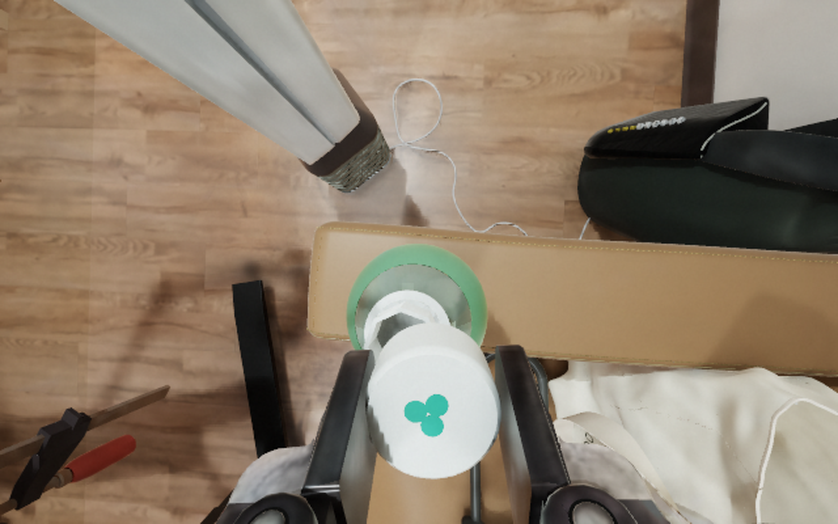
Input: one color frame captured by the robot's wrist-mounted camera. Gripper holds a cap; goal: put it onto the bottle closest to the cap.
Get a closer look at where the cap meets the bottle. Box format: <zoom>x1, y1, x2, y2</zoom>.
<zoom>350, 250, 580, 480</zoom>
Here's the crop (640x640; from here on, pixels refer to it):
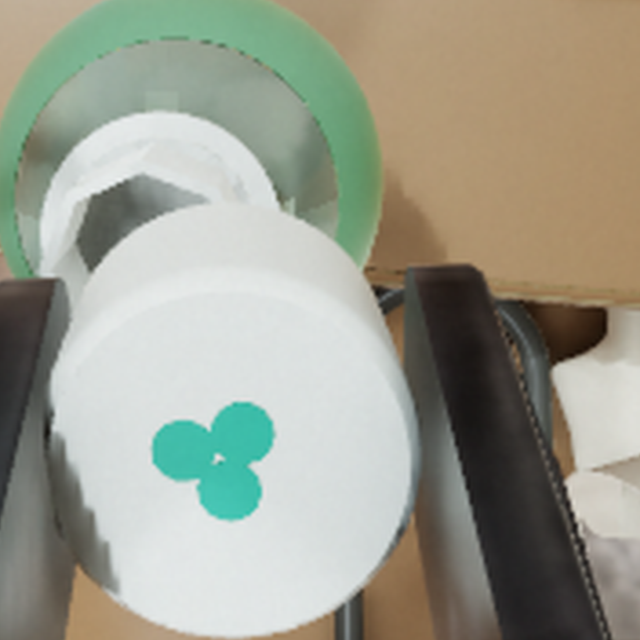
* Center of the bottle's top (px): (144, 267)
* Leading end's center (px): (227, 359)
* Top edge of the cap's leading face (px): (228, 202)
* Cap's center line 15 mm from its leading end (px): (228, 439)
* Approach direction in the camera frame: [0.05, -0.02, 1.00]
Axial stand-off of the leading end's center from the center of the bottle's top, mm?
Can't tell exactly when looking along the axis: probably 19 to 32 mm. A side view would settle it.
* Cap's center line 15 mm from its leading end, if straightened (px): (224, 421)
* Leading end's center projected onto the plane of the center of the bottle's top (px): (231, 297)
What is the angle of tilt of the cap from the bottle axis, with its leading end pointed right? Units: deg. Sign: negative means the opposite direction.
-1.3
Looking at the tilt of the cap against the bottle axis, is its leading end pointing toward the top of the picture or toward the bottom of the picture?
Up
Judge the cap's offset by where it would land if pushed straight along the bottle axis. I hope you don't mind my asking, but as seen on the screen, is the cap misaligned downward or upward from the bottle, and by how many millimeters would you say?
Downward, 3.3 mm
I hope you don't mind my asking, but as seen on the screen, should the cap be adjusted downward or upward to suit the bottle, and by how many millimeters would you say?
Upward, 3.3 mm
